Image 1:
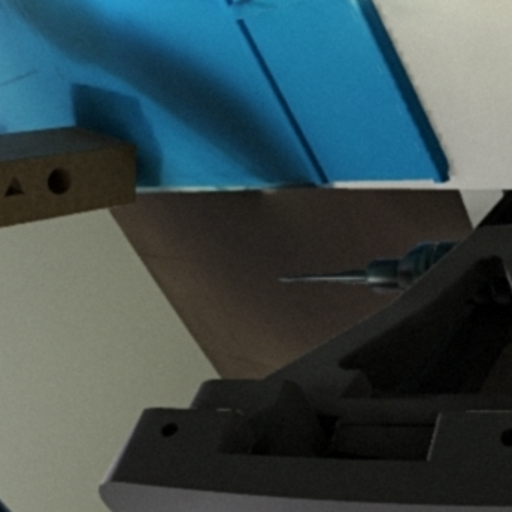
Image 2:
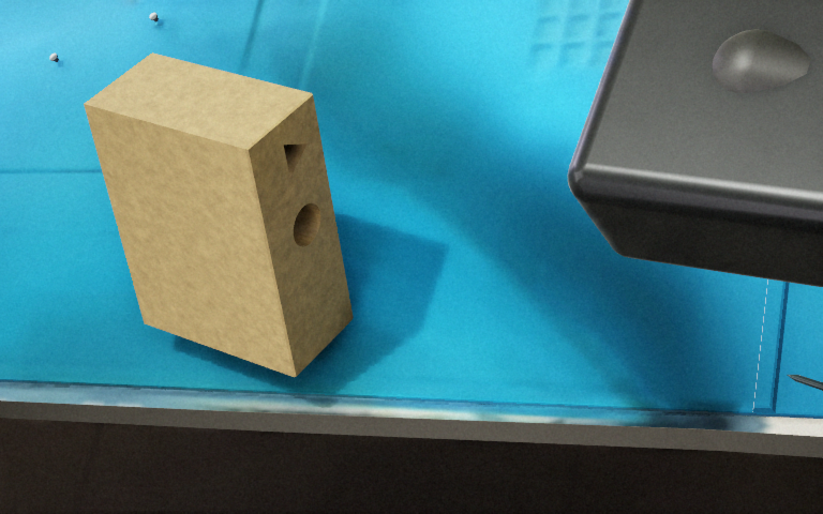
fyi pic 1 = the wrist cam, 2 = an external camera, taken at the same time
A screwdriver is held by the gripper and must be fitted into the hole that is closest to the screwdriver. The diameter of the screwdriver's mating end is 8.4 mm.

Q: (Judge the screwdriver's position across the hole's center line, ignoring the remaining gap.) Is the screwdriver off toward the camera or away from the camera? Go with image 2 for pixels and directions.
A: toward the camera
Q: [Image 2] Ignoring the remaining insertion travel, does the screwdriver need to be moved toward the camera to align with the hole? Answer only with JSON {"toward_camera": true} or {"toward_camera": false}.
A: {"toward_camera": false}
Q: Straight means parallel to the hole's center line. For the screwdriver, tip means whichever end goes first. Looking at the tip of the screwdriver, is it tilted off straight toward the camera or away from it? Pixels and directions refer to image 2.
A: Toward
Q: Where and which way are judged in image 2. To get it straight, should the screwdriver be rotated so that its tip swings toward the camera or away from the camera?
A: Away from the camera
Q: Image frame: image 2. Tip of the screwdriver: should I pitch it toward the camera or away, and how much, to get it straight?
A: Away, 21°
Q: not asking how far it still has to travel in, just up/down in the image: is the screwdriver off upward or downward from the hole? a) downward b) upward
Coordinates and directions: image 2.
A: a
